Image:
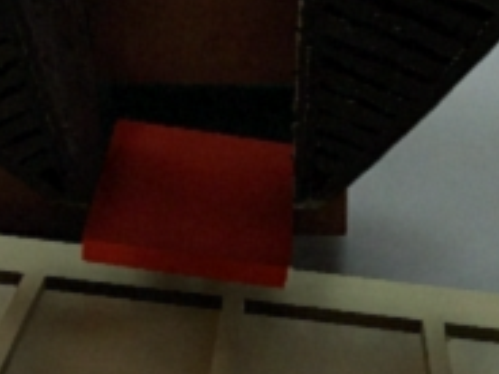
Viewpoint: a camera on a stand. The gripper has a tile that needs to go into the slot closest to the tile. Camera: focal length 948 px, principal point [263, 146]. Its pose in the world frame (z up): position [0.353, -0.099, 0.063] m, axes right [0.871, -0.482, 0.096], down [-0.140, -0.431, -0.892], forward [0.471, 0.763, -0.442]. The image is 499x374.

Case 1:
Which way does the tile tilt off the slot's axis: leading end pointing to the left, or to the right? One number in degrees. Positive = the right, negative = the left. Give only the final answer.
-4
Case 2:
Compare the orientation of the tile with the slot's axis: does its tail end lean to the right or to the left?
Right
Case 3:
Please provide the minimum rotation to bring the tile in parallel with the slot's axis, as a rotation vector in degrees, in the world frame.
[-8, 5, -2]
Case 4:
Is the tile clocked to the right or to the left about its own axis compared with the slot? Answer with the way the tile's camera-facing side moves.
Right
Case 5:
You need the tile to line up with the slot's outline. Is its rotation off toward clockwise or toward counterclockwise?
It's off toward clockwise.
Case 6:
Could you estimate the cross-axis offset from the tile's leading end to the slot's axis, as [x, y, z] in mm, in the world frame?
[-2.2, 1.4, 0.2]
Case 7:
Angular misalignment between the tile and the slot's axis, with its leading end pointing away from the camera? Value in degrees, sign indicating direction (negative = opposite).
-9
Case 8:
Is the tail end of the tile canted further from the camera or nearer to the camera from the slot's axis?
Further
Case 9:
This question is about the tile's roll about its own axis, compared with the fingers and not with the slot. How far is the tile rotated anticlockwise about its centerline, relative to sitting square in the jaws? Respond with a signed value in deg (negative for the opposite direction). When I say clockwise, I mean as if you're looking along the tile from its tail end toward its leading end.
-10
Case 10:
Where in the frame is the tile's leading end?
[205, 142]
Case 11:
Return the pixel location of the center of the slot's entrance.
[194, 116]
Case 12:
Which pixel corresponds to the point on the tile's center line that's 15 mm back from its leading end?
[194, 209]
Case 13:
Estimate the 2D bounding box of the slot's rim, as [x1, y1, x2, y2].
[89, 87, 297, 144]
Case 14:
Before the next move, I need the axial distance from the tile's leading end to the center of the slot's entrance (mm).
7.8
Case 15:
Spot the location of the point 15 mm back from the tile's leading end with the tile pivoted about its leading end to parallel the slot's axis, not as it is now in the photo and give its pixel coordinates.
[190, 193]
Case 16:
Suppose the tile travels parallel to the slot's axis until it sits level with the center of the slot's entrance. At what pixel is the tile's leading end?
[211, 119]
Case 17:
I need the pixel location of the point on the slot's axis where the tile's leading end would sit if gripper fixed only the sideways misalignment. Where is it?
[186, 138]
